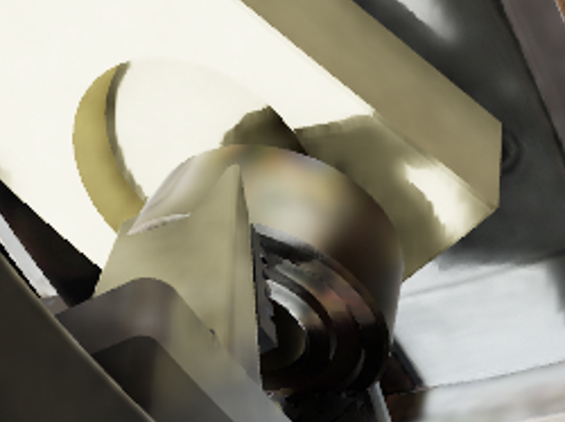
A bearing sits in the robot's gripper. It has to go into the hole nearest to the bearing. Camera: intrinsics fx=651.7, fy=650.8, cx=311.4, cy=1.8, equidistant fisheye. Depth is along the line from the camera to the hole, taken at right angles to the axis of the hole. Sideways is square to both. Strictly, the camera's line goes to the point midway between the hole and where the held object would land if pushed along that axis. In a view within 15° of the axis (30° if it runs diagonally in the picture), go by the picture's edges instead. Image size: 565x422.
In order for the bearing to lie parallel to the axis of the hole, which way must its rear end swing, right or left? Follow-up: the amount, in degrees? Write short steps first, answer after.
Leading end at (273, 251)
10 mm back along its center line: (258, 286)
If it were straight, that would be at (255, 285)
The difference has a component of 3.4 px right
At about 5.54 px/mm, that's 3.4 / 5.54 = 0.6 mm
Its rear end leans asin(0.6 / 10) = 3° that way, so its leading end points left
Answer: Left, 3 deg
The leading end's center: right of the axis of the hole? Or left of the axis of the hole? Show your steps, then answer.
Leading end at (273, 251), hole at (187, 183)
Gap along the axis ≈ 3.1 mm
Pushed straight in, it lands at (278, 242)
Its miss has a component of 108.7 px right
Scale that way ≈ 5.13 px/mm
Offset = 108.7 / 5.13 = 21.2 mm
Answer: Right
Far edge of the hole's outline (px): (145, 258)
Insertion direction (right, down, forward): [0.27, -0.31, 0.91]
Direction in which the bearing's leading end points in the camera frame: [0.21, -0.33, 0.92]
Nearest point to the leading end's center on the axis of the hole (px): (180, 192)
